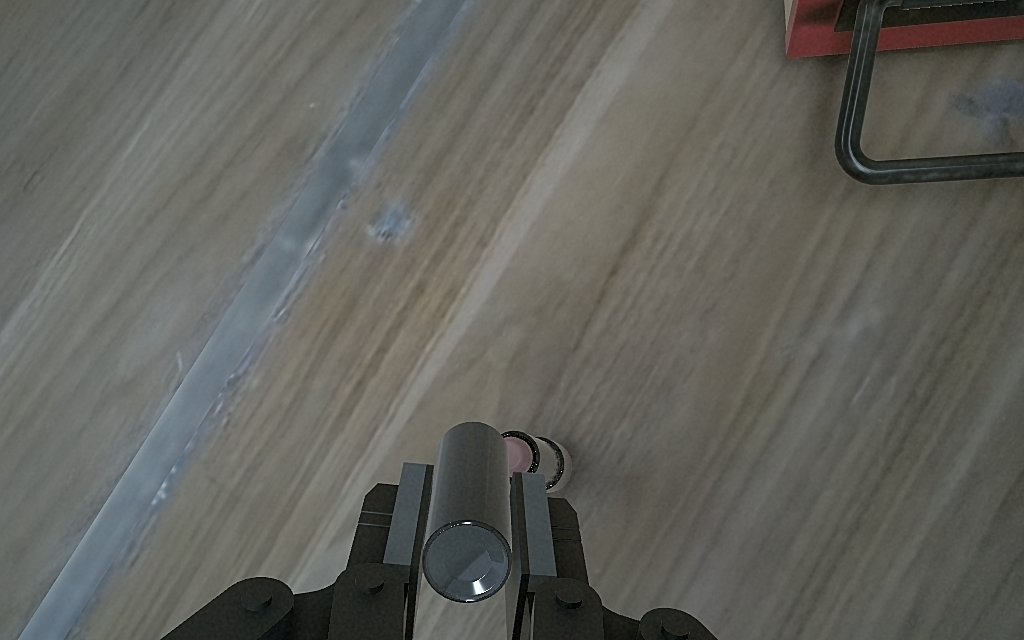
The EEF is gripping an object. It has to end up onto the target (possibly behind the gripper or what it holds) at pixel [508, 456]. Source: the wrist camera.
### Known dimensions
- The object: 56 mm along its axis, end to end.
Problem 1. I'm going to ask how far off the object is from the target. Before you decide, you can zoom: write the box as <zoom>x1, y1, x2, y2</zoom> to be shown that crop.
<zoom>420, 380, 550, 510</zoom>
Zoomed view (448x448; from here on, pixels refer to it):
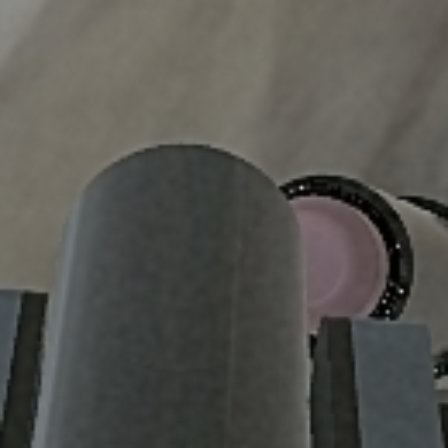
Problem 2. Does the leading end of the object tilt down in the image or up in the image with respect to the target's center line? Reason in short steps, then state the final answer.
Leading end at [181, 259]
30 mm back along its center line: [173, 432]
If it were straight, that would be at [70, 233]
The difference has a component of 198.1 px down in the image
At about 15.41 px/mm, that's 198.1 / 15.41 = 12.9 mm
Its tail end leans asin(12.9 / 30) = 25° that way, so its leading end points up in the image
Answer: Up
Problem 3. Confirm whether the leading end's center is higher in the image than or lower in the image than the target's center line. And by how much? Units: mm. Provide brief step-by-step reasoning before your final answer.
Leading end at [181, 259], target at [304, 262]
Gap along the axis ≈ 27.9 mm
Pushed straight on, it lands at [262, 278]
Its miss has a component of 16.0 px down in the image
Scale that way ≈ 12.01 px/mm
Offset = 16.0 / 12.01 = 1.3 mm
Answer: 1.3 mm lower
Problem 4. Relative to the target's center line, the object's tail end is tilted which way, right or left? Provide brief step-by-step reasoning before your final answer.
Leading end at [181, 259]
30 mm back along its center line: [173, 432]
If it were straight, that would be at [70, 233]
The difference has a component of 90.5 px right
At about 14.67 px/mm, that's 90.5 / 14.67 = 6.2 mm
Its tail end leans asin(6.2 / 30) = 12° that way, so its leading end points left
Answer: Right
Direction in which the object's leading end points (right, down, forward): [-0.02, -0.23, 0.97]
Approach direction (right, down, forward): [0.20, 0.20, 0.96]
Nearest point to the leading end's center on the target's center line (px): [228, 241]
